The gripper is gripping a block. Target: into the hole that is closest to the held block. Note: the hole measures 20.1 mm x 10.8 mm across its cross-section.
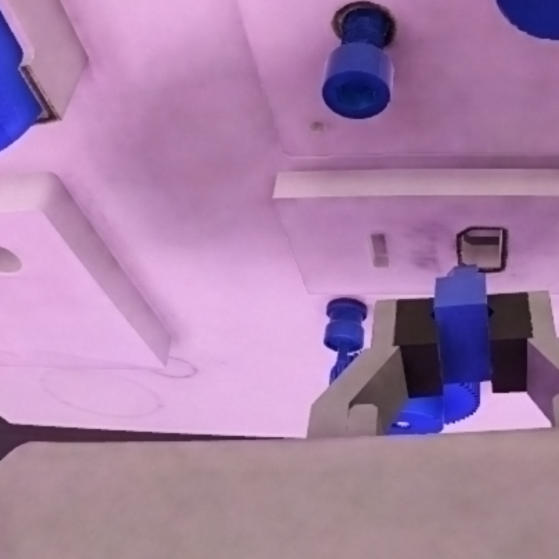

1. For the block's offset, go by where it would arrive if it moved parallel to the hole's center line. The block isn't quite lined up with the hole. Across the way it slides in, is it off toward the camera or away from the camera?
toward
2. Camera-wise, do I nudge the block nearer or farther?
farther
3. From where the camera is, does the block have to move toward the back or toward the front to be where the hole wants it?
back
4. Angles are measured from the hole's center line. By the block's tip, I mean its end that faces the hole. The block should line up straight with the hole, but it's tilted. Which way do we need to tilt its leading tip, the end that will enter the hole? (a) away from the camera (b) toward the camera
b
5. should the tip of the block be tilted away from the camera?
no
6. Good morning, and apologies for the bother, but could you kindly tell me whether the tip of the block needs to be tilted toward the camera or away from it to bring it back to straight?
Toward
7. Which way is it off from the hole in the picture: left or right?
Left
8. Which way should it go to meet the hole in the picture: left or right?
Right
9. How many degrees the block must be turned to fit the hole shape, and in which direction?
5° clockwise
